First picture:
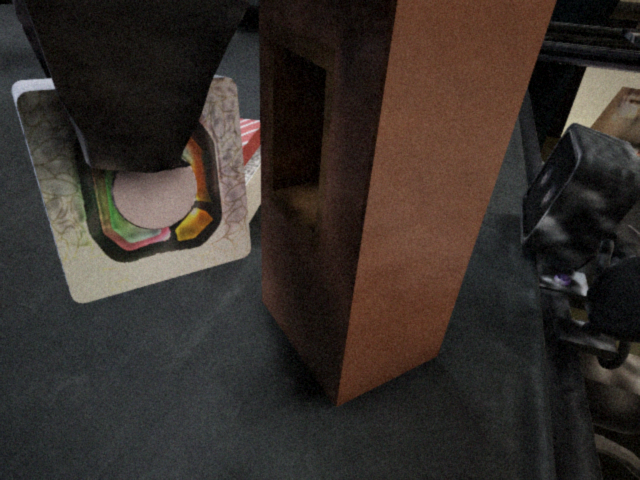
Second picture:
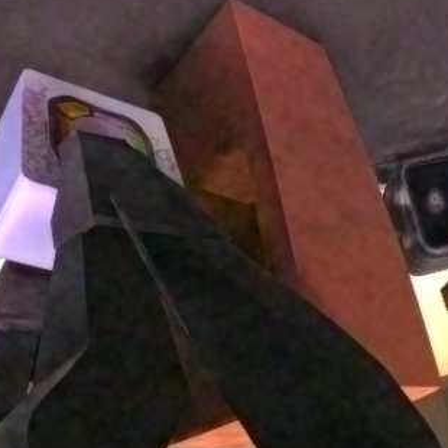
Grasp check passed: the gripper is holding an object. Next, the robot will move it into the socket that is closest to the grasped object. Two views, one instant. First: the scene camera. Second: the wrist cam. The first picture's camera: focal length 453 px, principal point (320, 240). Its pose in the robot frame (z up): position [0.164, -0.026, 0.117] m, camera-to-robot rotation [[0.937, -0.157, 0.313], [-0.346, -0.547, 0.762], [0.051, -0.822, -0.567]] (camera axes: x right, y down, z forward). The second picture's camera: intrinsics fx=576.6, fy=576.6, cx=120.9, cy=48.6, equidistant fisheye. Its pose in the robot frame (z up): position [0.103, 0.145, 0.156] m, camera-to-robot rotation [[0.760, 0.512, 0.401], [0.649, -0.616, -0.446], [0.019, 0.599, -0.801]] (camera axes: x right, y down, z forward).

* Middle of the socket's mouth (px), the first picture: (295, 141)
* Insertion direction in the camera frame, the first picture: [0.85, -0.26, 0.45]
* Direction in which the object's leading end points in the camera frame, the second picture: [0.88, 0.34, 0.32]
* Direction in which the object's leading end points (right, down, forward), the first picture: [0.83, -0.24, 0.49]
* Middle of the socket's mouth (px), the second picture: (221, 222)
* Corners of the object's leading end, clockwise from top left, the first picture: (197, 70), (236, 77), (252, 255), (216, 224)
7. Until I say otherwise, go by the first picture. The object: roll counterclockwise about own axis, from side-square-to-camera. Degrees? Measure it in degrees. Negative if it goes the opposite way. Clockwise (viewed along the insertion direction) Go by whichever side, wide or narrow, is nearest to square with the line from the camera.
-16
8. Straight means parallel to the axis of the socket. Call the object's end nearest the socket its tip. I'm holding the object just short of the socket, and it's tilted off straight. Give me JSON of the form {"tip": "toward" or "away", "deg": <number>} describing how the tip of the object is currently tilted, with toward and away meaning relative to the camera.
{"tip": "away", "deg": 3}
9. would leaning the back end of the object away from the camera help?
yes
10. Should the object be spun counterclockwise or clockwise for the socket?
Clockwise
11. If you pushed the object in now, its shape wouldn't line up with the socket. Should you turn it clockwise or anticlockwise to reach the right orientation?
Turn it clockwise.
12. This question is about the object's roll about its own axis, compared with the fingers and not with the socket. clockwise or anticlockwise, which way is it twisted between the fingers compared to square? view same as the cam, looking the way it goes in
anticlockwise
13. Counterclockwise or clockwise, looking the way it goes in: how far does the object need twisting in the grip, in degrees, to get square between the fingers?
clockwise, 6 degrees
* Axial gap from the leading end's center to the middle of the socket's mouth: 19 mm
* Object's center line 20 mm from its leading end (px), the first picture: (134, 177)
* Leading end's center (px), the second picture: (154, 197)
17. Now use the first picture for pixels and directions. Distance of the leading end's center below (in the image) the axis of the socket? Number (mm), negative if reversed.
2
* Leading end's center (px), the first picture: (224, 162)
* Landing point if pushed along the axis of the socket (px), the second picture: (218, 218)
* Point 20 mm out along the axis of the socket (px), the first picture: (217, 155)
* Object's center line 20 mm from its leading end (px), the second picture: (75, 175)
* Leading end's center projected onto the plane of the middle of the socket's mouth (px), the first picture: (296, 148)
